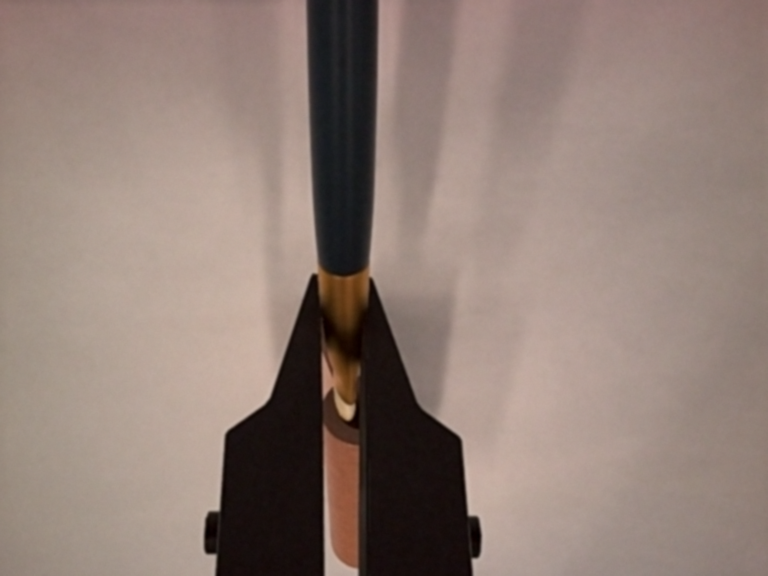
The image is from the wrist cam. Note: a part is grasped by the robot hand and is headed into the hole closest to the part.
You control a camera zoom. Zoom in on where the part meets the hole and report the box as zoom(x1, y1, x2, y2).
zoom(230, 300, 410, 480)
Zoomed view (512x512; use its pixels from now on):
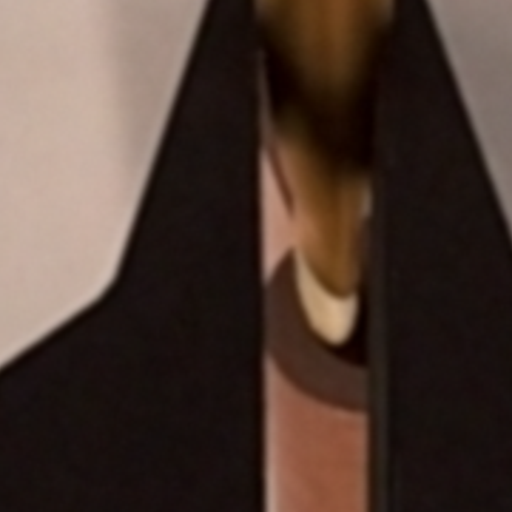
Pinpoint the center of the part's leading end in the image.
[325, 325]
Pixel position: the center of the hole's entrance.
[375, 312]
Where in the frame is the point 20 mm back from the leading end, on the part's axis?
[324, 149]
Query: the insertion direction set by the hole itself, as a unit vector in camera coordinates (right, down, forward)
[-0.02, 0.63, 0.78]
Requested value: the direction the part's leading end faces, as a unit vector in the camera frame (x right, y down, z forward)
[-0.03, 0.61, 0.79]
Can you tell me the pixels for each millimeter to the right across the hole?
15.2
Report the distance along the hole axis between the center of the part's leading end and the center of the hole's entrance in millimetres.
5.4 mm
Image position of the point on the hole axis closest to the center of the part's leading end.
[374, 268]
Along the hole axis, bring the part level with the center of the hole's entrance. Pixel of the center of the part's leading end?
[326, 368]
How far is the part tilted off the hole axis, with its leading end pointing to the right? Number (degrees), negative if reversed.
-1
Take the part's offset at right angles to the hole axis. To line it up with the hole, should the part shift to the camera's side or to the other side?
the other side
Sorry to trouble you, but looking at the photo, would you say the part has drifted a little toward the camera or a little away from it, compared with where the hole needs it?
toward
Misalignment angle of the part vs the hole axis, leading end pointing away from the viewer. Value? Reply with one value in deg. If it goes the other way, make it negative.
1
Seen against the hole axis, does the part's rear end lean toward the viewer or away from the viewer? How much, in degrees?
1° toward
